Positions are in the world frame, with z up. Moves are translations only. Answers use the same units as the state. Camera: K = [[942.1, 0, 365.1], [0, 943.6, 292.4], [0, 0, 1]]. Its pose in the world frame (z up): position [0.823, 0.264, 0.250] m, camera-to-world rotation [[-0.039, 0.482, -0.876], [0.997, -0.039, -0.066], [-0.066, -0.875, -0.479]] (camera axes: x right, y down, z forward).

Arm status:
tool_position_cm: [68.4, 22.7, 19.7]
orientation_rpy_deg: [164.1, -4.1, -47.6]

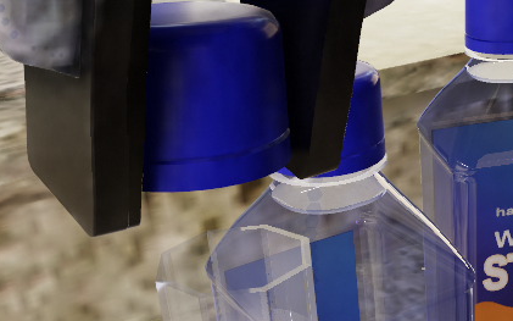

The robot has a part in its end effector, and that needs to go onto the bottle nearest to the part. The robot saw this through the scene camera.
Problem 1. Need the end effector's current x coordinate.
68.4
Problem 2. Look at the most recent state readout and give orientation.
[164.1, -4.1, -47.6]
